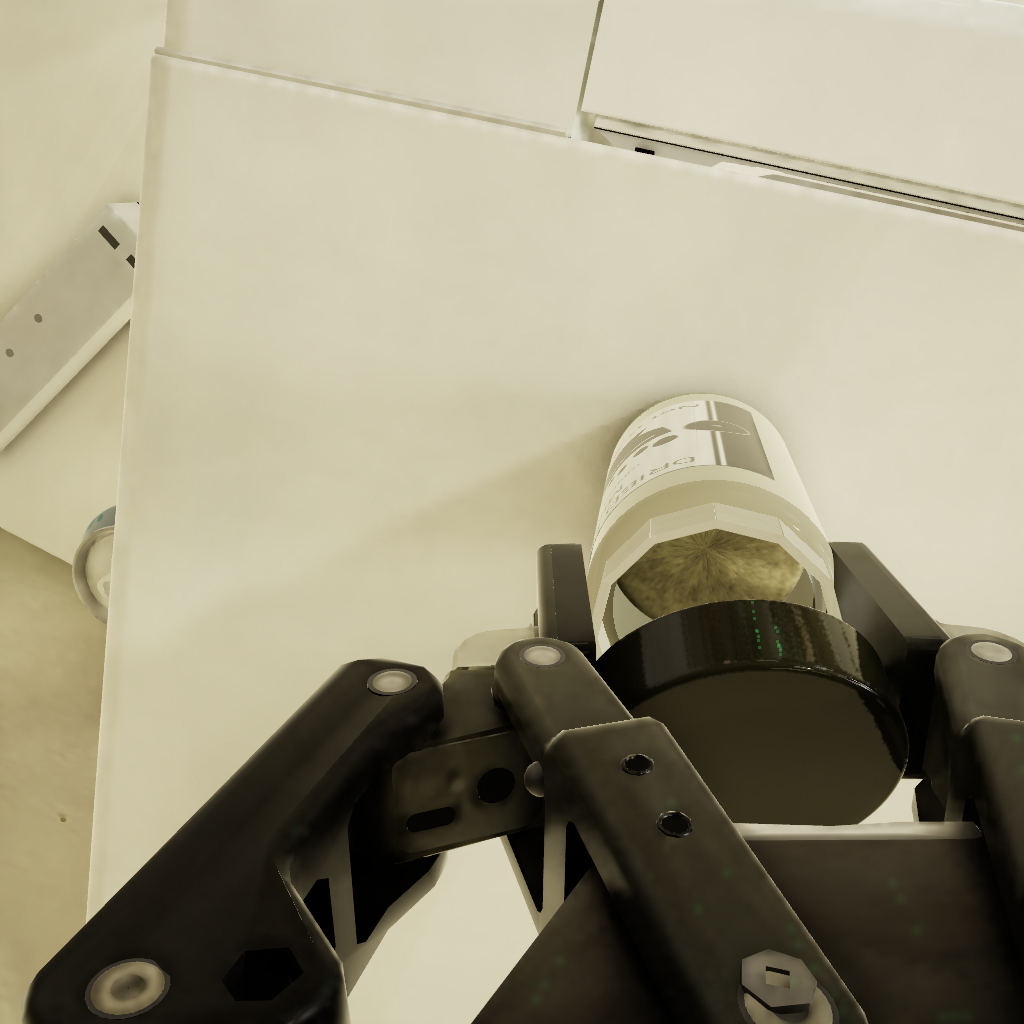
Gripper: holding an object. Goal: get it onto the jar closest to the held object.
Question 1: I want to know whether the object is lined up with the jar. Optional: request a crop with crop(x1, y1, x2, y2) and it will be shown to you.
crop(470, 430, 980, 940)
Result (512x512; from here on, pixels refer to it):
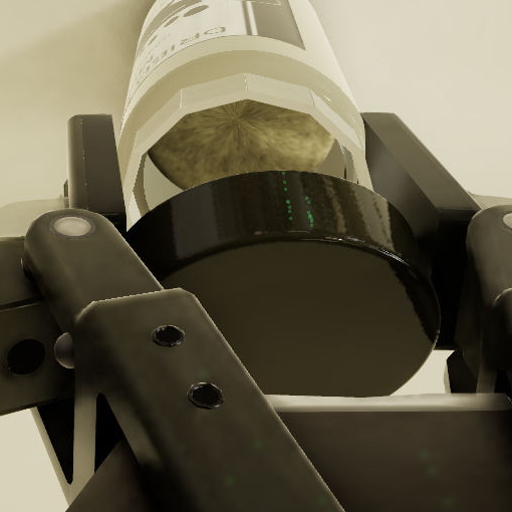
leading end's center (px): (259, 279)
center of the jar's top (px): (246, 210)
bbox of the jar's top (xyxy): [121, 92, 376, 321]
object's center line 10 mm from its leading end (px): (271, 336)
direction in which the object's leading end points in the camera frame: [0.00, -0.64, 0.77]
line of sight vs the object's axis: 52 deg
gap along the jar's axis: 1.07 cm
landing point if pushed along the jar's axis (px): (255, 245)
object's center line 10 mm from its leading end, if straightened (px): (263, 315)

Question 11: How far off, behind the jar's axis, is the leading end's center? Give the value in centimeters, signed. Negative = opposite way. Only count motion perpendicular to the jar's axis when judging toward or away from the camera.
0.59

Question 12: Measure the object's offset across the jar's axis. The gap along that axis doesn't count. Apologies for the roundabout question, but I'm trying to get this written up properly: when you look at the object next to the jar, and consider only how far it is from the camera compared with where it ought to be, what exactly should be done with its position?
Move it closer to the camera

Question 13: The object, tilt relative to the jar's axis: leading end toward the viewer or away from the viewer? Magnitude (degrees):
toward, 23 deg

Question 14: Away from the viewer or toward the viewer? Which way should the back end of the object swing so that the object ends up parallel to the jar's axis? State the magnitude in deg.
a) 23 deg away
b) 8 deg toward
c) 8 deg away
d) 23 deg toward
d

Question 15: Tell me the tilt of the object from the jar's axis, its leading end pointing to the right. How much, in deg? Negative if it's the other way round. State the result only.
-4

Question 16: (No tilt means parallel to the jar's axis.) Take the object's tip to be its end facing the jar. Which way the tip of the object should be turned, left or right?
It should be turned to the right.
